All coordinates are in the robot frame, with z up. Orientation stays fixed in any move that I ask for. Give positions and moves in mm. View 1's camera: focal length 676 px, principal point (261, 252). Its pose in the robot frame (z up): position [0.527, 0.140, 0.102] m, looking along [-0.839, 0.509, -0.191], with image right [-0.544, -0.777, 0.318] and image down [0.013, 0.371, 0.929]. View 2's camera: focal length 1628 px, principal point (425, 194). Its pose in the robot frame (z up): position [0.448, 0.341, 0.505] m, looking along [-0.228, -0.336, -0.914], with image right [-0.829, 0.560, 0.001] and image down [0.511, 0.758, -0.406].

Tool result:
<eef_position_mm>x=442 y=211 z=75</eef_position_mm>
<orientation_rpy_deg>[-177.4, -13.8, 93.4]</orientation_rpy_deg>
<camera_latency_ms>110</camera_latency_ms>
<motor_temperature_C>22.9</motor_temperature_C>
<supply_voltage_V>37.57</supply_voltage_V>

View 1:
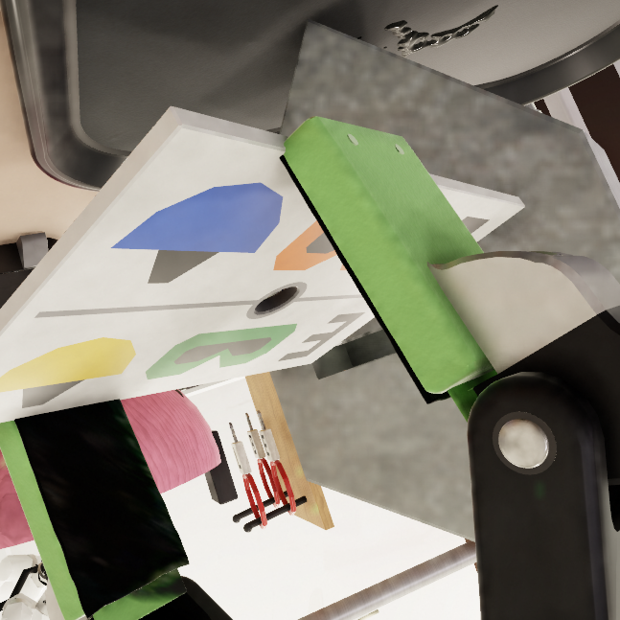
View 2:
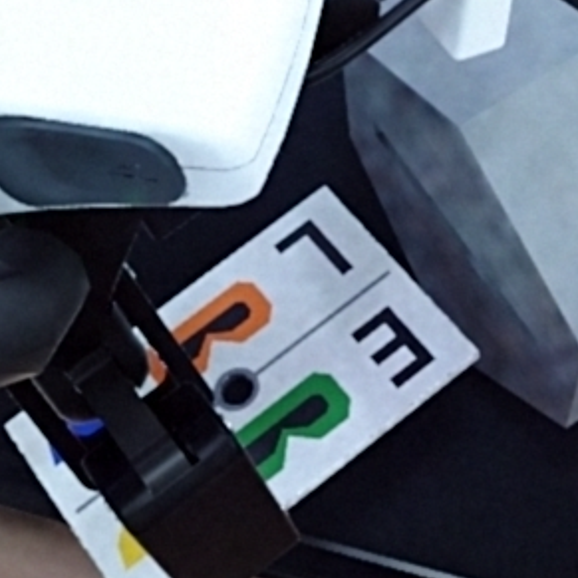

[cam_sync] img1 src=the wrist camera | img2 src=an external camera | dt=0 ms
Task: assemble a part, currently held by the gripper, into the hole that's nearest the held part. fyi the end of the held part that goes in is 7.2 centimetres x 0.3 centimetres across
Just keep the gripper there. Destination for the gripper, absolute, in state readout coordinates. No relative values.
x=442 y=211 z=75

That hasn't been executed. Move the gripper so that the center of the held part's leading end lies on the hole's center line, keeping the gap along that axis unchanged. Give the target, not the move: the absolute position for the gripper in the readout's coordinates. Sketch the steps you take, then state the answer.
Now at x=442 y=211 z=75
Move by x=0 y=3 z=11
x: 442 + 0 = 442
y: 211 + 3 = 214
z: 75 + 11 = 86
Final answer: x=442 y=214 z=86
